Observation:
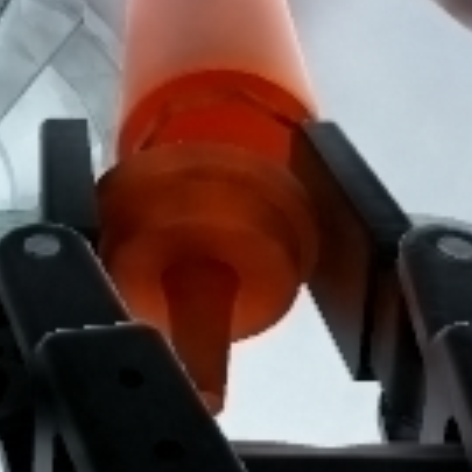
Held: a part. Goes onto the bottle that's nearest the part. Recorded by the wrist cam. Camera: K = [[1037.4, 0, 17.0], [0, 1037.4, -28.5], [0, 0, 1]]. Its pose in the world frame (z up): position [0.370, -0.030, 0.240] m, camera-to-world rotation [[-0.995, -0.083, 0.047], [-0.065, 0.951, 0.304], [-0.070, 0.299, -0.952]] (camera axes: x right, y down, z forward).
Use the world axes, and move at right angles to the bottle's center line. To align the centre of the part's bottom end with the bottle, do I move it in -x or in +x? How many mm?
-x, 5 mm
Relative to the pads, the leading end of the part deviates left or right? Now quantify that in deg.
right, 4°
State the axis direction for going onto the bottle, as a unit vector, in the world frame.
[0.00, 0.00, -1.00]
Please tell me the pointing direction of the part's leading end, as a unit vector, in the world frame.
[0.01, -0.27, -0.96]
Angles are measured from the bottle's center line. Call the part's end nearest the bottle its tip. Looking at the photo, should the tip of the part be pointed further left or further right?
It should be pointed further left.
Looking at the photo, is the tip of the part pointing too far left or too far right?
It's pointing too far right.
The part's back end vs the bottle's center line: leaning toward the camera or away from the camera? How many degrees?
away, 15°
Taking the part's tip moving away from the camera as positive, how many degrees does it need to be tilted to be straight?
15°
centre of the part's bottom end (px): x=197, y=223
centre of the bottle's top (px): x=221, y=173
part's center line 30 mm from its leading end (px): x=213, y=399
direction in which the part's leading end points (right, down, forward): [0.07, -0.54, 0.84]
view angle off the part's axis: 47°
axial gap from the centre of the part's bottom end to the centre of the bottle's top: 14 mm
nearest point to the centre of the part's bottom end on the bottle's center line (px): x=232, y=219
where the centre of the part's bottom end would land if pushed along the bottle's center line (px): x=188, y=177
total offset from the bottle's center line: 5 mm
